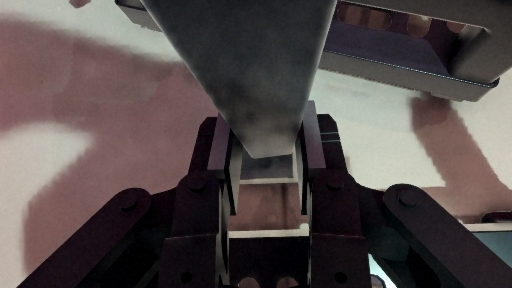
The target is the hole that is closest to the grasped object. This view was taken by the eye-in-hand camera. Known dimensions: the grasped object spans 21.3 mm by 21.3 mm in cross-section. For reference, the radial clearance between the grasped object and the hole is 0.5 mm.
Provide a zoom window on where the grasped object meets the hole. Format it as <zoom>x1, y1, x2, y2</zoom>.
<zoom>180, 60, 350, 230</zoom>
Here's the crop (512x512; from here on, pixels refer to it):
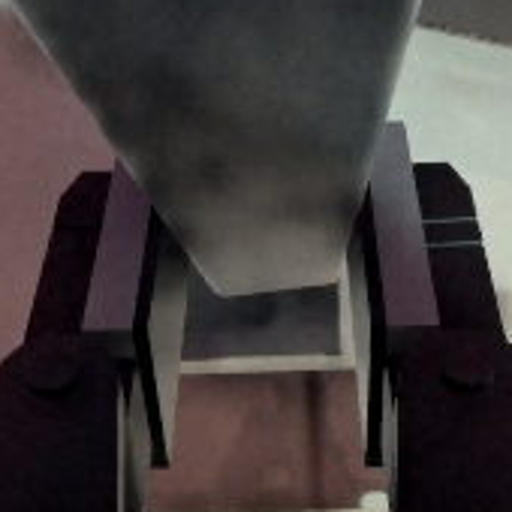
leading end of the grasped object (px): (270, 226)
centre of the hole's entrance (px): (210, 262)
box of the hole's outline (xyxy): [146, 195, 276, 329]
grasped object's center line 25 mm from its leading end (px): (265, 197)
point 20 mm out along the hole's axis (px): (187, 244)
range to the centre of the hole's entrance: 19.1 cm
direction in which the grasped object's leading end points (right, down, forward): [0.06, 0.14, 0.99]

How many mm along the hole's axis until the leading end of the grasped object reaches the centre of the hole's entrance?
Can't tell exactly when looking along the axis: about 1 to 21 mm. A side view would help.
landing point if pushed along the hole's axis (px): (276, 235)
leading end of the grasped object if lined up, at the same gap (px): (200, 255)

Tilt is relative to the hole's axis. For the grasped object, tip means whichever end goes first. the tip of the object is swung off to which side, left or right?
left

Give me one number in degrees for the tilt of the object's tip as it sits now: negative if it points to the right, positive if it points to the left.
+5°

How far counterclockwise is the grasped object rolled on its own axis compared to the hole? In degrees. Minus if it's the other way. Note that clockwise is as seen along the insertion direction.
5

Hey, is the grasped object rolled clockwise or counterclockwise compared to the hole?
counterclockwise

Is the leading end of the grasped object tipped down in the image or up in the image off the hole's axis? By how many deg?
0°

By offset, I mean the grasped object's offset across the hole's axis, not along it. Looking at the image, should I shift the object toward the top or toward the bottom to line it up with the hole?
Shift it toward the bottom of the image.
